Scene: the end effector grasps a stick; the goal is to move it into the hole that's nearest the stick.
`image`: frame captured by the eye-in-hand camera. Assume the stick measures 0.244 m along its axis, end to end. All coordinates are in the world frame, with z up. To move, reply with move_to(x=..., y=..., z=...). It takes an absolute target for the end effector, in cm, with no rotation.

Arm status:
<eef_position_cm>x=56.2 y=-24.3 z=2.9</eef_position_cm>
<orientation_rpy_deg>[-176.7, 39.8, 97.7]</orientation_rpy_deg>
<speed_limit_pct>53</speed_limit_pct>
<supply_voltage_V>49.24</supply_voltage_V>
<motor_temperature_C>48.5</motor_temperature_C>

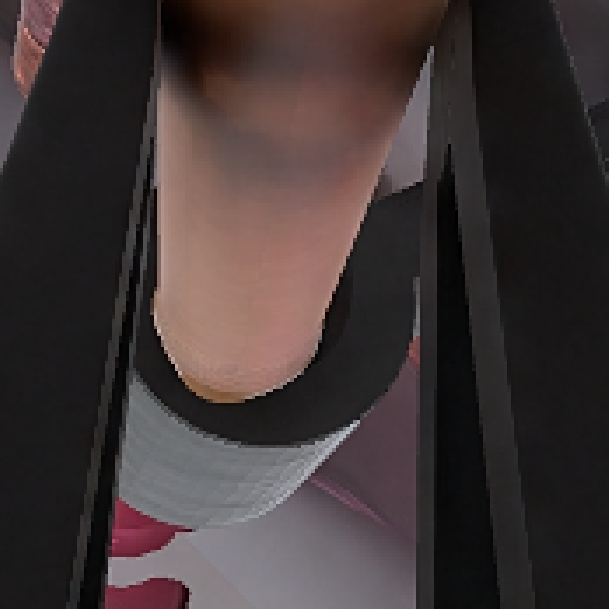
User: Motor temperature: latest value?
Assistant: 48.5 C
